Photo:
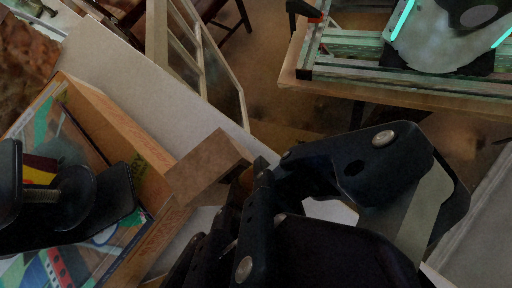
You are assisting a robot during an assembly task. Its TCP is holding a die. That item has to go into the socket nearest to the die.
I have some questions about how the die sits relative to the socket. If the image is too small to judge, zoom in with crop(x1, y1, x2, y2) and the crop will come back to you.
crop(200, 120, 300, 220)
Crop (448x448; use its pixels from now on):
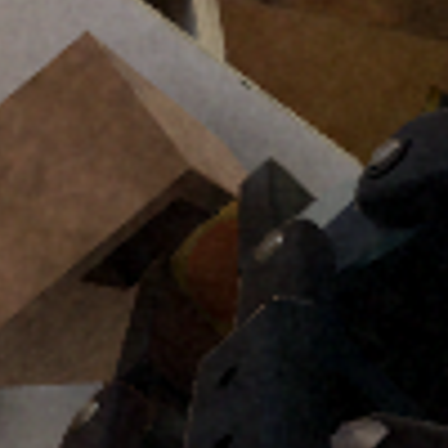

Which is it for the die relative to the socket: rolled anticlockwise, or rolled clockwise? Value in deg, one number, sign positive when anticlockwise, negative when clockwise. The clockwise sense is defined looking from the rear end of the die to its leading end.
-1

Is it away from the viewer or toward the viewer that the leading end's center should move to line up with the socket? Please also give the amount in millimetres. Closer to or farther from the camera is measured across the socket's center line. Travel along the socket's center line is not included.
Can't tell exactly from this view: probably between 10.0 mm toward and 0.0 mm. I'd look again from closer, or from another side.

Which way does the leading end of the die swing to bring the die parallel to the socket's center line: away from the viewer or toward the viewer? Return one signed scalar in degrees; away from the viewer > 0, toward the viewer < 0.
7

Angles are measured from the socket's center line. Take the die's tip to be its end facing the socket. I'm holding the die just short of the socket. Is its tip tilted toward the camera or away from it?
Toward the camera.

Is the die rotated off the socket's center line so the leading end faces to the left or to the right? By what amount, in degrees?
left, 2°

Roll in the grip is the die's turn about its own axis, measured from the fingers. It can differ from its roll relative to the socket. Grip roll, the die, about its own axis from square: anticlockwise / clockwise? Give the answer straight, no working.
clockwise

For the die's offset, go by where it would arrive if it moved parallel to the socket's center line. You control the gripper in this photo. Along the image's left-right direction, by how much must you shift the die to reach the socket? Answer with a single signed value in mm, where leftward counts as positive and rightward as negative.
+10.2 mm

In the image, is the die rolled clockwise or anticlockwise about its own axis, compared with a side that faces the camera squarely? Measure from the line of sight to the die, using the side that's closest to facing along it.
anticlockwise

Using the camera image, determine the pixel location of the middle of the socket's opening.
[151, 246]

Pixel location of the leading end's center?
[213, 227]

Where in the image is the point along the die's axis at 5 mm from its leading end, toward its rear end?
[231, 250]

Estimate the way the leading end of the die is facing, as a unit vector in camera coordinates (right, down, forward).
[-0.62, -0.74, 0.26]

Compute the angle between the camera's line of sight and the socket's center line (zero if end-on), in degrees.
71°

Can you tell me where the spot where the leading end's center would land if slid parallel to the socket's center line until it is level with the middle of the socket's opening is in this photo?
[208, 220]

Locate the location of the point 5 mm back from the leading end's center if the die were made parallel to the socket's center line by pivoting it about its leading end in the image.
[230, 250]
